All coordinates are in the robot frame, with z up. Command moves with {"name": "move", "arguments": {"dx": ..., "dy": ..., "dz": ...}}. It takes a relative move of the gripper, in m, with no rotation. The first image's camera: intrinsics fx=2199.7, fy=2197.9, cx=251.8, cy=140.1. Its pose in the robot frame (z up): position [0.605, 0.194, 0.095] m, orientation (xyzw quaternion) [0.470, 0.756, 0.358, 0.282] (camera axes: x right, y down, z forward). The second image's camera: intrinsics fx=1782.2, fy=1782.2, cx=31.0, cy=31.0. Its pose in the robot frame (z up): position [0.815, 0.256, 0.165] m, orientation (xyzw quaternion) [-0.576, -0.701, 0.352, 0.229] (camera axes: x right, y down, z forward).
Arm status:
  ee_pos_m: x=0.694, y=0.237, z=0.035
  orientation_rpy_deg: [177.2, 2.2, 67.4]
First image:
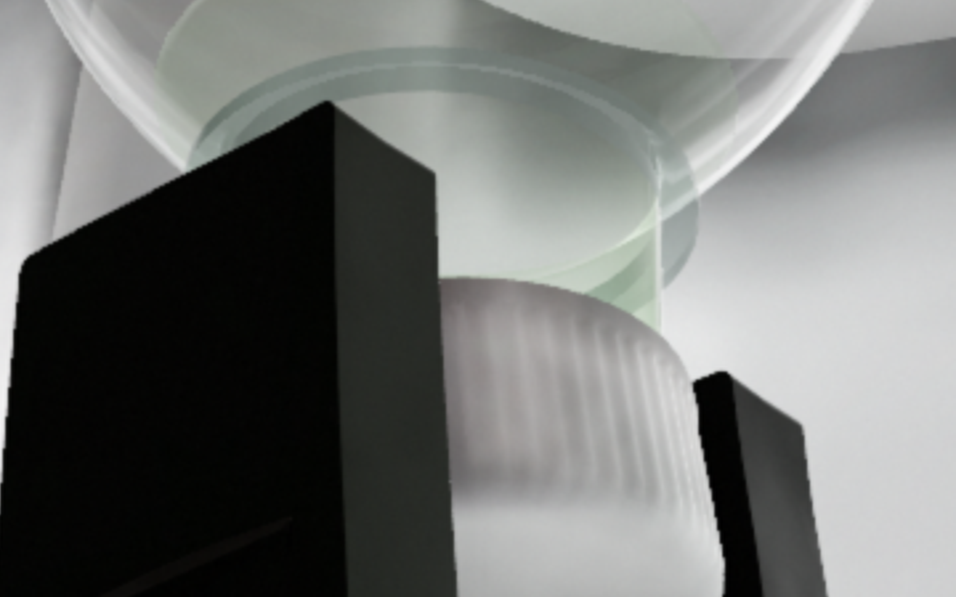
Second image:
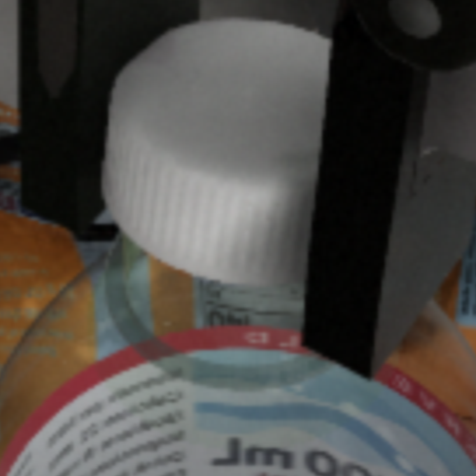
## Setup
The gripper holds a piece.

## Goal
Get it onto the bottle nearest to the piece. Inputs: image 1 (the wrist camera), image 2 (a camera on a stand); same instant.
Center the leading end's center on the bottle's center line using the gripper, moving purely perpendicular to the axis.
{"name": "move", "arguments": {"dx": 0.000, "dy": 0.000, "dz": 0.000}}
